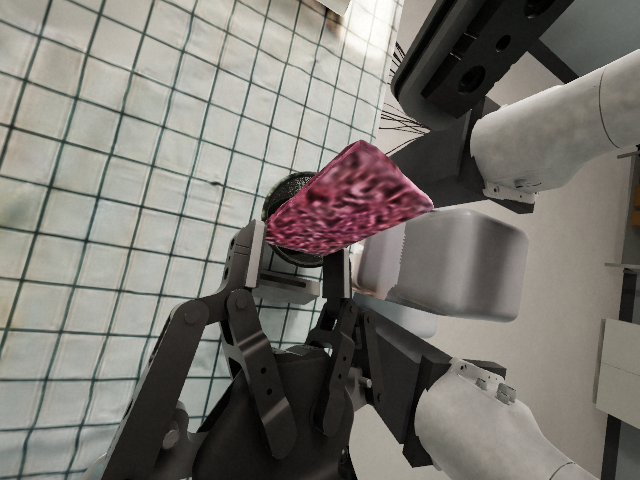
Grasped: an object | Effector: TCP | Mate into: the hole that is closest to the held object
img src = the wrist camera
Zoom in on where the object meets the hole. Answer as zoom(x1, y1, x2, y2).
zoom(150, 60, 470, 380)
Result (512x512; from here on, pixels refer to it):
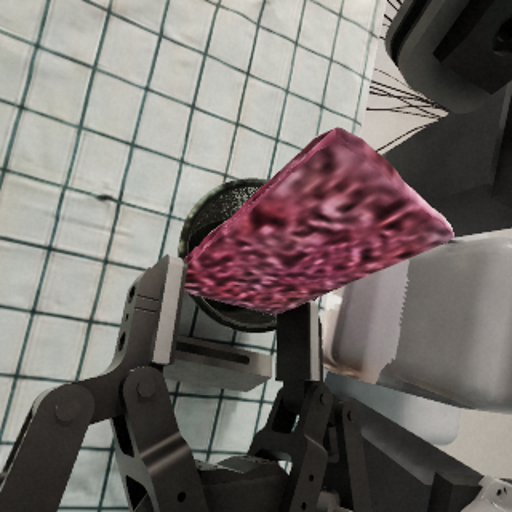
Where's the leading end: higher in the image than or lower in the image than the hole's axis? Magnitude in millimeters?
11.0 mm lower
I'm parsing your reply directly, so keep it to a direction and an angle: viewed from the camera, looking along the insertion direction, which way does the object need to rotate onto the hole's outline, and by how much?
clockwise 7°
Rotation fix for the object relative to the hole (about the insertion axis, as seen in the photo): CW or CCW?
CW
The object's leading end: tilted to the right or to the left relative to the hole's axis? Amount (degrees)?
10° left
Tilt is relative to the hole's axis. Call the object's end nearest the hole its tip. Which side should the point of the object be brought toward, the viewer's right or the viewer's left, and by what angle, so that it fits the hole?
The viewer's right, 10°
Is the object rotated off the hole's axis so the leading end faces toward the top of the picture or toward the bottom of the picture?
up
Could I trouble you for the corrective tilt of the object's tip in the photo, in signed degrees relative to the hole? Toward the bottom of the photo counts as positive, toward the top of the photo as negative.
+7°
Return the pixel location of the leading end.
[226, 299]
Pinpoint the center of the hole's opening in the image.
[210, 352]
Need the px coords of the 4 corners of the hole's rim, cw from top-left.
[167, 338], [249, 356], [249, 365], [165, 348]
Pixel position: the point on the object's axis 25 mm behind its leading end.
[258, 279]
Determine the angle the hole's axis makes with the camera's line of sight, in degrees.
29
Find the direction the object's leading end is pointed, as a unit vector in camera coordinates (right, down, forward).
[-0.63, 0.34, 0.70]
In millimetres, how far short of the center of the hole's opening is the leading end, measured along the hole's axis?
86.4 mm
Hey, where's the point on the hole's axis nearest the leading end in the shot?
[269, 293]
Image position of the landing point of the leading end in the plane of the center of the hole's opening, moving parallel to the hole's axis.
[175, 361]
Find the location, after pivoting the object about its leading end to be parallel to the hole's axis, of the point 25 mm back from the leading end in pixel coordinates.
[250, 270]
